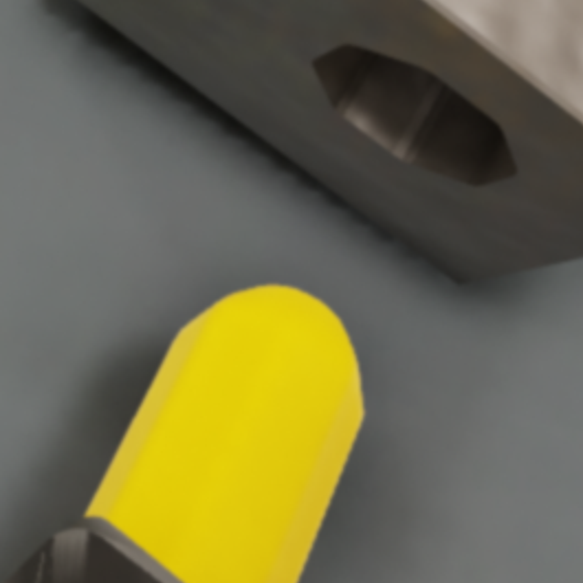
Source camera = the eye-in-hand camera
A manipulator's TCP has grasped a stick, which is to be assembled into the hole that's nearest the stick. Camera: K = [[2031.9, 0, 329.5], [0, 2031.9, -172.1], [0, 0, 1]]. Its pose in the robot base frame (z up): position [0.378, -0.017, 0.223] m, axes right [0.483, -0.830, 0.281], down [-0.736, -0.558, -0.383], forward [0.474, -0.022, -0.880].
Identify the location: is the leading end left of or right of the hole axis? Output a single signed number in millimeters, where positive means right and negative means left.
-0.1
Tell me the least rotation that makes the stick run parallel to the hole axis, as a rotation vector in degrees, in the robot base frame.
[0, -21, -2]
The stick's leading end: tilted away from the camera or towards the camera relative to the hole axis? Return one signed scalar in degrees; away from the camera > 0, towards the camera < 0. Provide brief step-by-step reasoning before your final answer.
If it were straight, the stick would be seen about 74° from end-on
It's seen about 54° from end-on
Its rear end leans 74 - 54 = 20° towards the camera, so its leading end points away from the camera
Answer: 20
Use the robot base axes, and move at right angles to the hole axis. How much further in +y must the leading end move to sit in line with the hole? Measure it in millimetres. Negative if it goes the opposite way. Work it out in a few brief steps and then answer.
Move right ≈ 0.1 mm, along [0.00, -0.99, 0.14]
Move away from the camera ≈ -1.9 mm, along [0.00, -0.14, -0.99]
y: 0.1 × -0.99 + -1.9 × -0.14 = 0.2 mm
Answer: 0.2
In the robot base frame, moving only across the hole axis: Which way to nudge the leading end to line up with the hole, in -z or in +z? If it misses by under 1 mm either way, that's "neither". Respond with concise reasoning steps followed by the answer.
Move right ≈ 0.1 mm, along [0.00, -0.99, 0.14]
Move away from the camera ≈ -1.9 mm, along [0.00, -0.14, -0.99]
z: 0.1 × 0.14 + -1.9 × -0.99 = 1.9 mm
Answer: +z
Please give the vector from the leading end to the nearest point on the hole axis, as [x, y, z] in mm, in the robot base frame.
[0.0, 0.2, 1.9]
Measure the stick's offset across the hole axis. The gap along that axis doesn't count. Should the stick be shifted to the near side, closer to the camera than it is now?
Yes
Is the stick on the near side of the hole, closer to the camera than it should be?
No
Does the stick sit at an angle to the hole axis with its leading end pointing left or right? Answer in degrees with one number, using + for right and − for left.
-4
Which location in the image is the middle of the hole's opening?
(413, 117)
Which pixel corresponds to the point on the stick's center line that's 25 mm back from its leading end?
(194, 541)
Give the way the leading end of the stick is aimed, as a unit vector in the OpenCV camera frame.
[0.33, -0.57, 0.76]
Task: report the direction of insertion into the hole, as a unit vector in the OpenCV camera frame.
[0.48, -0.74, 0.47]
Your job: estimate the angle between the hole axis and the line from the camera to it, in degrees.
67°
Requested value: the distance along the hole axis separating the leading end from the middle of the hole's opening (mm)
23.9 mm
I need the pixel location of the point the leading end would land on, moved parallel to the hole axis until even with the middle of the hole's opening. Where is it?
(409, 123)
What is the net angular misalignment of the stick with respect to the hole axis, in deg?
21°
